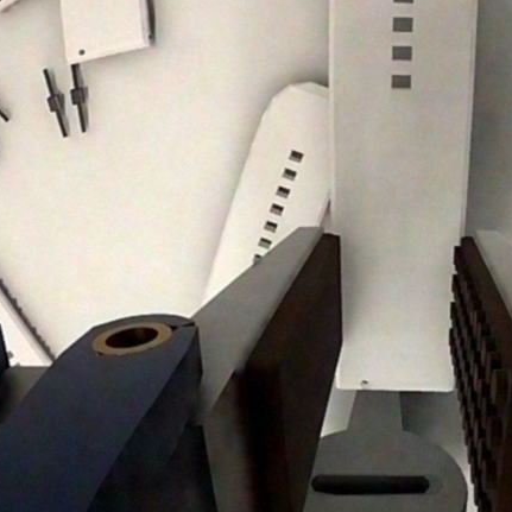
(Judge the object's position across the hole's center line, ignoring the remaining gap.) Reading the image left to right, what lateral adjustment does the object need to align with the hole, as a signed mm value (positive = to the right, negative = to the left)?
-5.0 mm
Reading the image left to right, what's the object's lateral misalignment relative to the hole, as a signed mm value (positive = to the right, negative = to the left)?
+5.0 mm
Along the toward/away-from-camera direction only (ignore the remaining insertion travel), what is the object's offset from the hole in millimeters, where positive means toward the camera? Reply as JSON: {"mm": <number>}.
{"mm": -9.6}
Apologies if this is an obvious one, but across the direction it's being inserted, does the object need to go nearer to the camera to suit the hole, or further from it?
nearer
